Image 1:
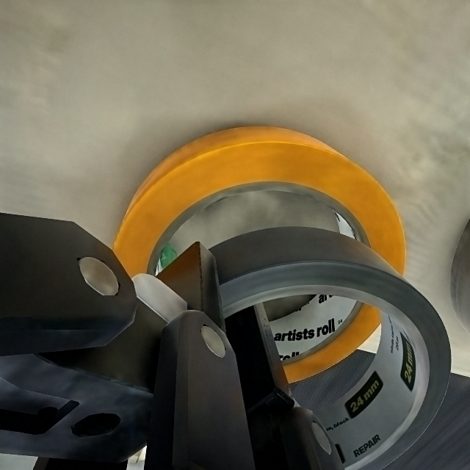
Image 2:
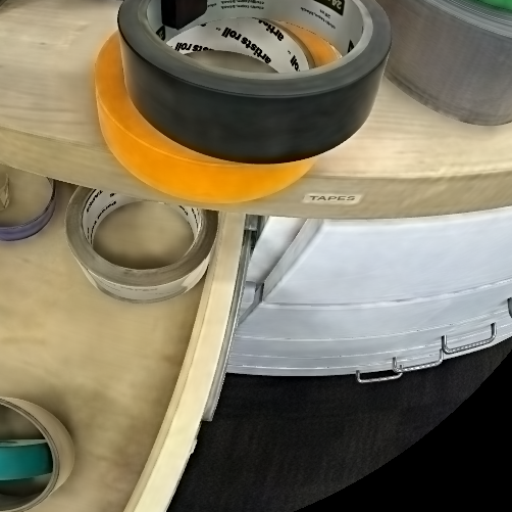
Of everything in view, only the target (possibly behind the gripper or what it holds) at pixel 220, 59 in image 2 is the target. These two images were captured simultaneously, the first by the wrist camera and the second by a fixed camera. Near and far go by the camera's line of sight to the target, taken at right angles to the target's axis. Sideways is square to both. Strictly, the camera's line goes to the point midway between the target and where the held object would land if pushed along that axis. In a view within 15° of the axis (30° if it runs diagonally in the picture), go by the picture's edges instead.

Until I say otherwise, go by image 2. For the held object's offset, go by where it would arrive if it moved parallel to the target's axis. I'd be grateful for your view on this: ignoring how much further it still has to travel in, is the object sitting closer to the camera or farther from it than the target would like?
closer
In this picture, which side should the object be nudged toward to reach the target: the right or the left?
It should be nudged toward the left.
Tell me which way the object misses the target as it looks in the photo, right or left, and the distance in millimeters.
Right, 12.5 millimeters
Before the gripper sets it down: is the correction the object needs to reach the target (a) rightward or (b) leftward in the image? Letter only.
b
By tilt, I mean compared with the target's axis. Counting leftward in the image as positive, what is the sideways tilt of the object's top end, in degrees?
2°
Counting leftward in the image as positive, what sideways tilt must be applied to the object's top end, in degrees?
-2°
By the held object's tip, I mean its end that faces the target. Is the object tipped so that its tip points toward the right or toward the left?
Its tip points toward the right.
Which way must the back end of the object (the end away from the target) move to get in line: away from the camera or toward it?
Toward it
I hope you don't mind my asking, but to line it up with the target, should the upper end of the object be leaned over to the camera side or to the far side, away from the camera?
Camera side
